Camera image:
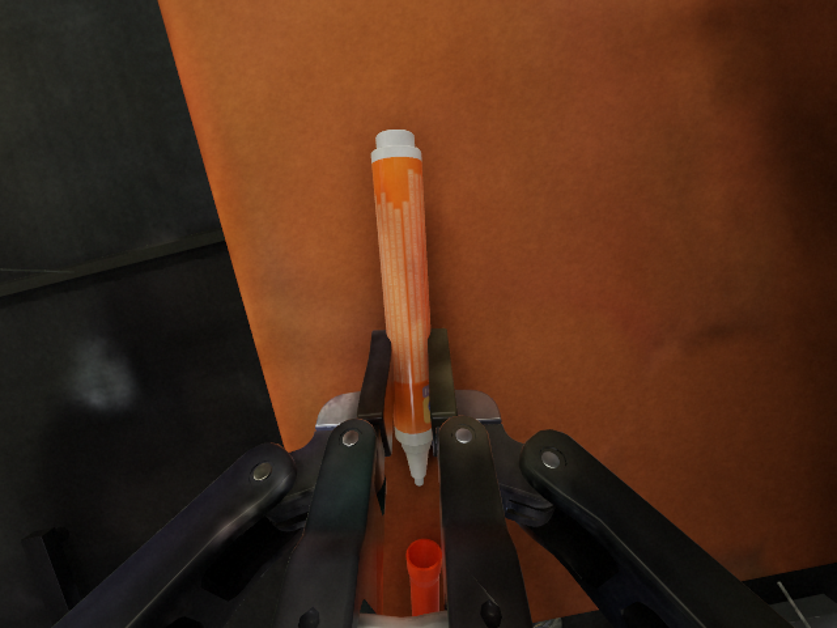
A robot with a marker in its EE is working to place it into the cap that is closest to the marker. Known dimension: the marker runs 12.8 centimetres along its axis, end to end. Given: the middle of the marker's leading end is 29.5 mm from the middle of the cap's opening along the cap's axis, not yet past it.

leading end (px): (419, 483)
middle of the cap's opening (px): (423, 553)
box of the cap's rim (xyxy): [408, 540, 439, 568]
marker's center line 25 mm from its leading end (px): (415, 430)
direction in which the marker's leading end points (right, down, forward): [0.06, 0.97, 0.23]
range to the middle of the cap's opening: 15.7 cm
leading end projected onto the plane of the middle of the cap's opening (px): (421, 550)
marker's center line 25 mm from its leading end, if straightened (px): (417, 425)
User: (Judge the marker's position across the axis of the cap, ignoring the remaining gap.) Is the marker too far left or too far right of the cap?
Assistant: left
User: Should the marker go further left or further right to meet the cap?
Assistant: right
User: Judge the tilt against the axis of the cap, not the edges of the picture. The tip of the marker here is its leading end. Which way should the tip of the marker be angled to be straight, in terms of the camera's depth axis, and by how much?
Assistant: Toward the camera, 8°
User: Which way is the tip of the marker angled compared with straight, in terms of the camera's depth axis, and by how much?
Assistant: Away from the camera, 8°
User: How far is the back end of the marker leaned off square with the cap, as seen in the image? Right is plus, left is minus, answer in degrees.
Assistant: -2°
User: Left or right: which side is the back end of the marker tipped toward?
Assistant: Left
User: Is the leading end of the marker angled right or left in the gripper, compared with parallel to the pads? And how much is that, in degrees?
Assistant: 1° right
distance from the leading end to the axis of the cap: 2 mm
